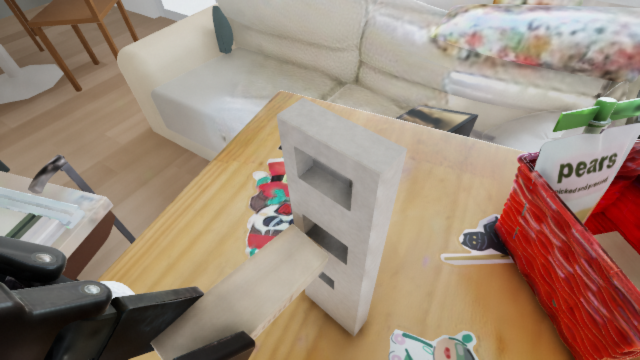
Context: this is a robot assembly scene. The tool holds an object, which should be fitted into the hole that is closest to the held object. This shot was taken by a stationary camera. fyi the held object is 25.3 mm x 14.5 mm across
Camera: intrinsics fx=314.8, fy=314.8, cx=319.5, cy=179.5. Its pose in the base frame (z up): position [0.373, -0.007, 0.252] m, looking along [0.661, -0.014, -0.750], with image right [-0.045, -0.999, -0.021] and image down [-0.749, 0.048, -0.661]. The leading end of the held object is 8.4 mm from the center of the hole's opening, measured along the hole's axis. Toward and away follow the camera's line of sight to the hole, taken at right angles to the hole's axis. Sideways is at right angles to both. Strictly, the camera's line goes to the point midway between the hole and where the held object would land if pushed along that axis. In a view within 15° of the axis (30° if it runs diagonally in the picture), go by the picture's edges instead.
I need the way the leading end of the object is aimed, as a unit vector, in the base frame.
[0.72, -0.67, -0.16]

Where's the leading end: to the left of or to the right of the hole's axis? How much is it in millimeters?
left, 3.5 mm

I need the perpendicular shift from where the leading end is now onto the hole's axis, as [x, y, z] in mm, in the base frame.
[-2.6, -2.7, -0.1]

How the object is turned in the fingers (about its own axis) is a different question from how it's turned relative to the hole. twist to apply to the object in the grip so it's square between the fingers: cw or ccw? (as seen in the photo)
ccw

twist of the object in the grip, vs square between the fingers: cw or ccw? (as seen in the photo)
cw

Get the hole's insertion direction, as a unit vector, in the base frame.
[0.72, -0.69, 0.00]

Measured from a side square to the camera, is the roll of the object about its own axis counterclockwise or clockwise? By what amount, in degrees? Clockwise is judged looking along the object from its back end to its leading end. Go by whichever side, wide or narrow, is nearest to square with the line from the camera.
counterclockwise, 15°

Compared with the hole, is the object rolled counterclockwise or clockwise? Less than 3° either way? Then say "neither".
clockwise

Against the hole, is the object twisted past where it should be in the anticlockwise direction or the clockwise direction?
clockwise

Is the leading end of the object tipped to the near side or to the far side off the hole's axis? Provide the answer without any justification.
far side

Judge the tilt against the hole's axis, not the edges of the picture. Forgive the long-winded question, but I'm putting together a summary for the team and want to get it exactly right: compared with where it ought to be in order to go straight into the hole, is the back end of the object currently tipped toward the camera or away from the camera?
Toward
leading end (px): x=308, y=246
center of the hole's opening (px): x=324, y=239
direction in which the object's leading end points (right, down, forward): [0.64, -0.47, 0.61]
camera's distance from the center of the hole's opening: 16.6 cm
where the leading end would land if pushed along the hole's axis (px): x=319, y=235
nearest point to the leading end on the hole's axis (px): x=313, y=250
